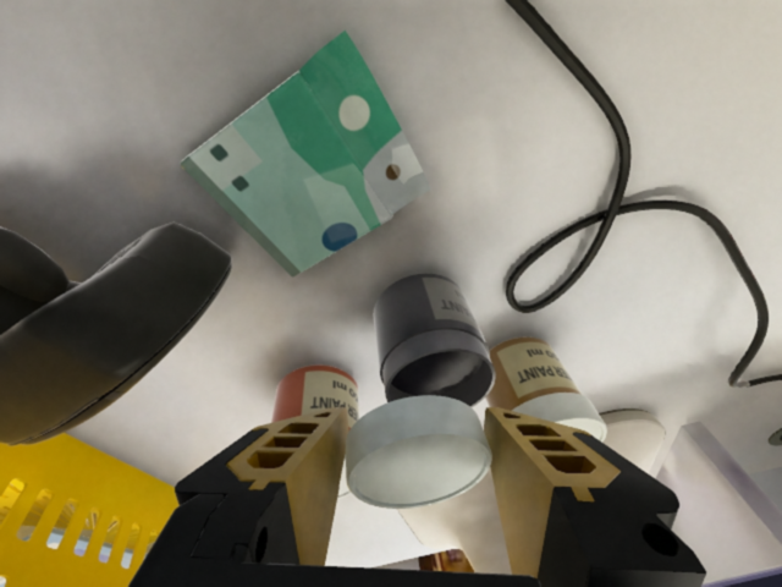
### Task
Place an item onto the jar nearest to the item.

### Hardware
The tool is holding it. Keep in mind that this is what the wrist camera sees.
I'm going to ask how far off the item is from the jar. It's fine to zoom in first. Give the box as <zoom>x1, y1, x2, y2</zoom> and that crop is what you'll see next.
<zoom>290, 280, 590, 580</zoom>
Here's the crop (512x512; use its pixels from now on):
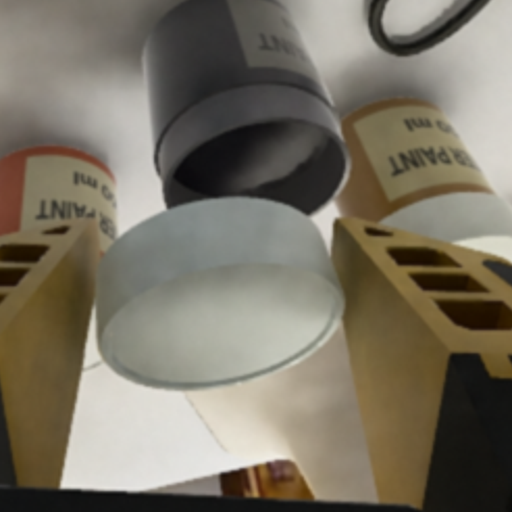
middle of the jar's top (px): (257, 183)
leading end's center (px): (211, 269)
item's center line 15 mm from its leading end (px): (223, 333)
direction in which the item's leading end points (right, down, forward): [-0.12, -0.59, 0.80]
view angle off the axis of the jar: 55 deg
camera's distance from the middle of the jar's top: 15.9 cm
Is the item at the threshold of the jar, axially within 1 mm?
no
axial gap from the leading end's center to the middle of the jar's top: 17.7 mm
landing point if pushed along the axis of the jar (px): (199, 205)
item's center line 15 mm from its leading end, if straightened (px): (222, 334)
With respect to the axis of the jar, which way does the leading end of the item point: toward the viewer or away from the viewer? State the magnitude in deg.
away, 2 deg
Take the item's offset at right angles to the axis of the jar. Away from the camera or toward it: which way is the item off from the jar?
away
